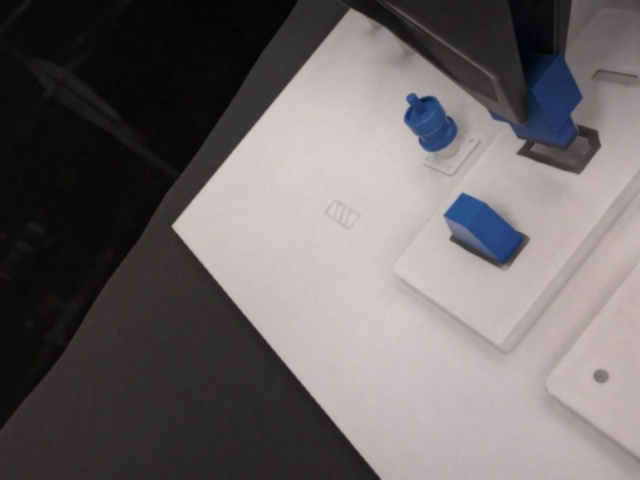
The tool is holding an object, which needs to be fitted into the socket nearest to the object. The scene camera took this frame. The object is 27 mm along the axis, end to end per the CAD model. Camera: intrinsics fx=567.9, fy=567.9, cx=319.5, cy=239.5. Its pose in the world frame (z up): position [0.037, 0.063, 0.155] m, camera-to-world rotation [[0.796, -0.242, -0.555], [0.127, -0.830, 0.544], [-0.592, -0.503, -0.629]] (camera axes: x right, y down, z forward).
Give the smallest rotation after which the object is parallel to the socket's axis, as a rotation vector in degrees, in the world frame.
[2, 1, 0]

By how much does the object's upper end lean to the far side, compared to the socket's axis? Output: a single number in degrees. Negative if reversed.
2

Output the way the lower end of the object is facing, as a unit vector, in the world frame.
[0.02, -0.03, -1.00]

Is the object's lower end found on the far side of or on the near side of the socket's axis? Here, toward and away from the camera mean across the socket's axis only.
Near side

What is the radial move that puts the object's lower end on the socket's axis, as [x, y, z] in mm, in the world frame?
[-1.0, 9.9, 0.0]

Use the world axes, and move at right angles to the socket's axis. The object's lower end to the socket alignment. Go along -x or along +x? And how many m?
0.0010 m -x

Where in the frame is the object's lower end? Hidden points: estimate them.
(549, 133)

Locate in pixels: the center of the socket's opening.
(561, 144)

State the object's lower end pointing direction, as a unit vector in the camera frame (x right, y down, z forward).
[0.60, 0.52, 0.60]

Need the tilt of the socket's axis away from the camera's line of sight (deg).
44

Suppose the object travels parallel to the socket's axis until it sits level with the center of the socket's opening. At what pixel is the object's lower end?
(568, 168)

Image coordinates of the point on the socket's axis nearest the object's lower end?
(542, 110)

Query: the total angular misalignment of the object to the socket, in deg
2
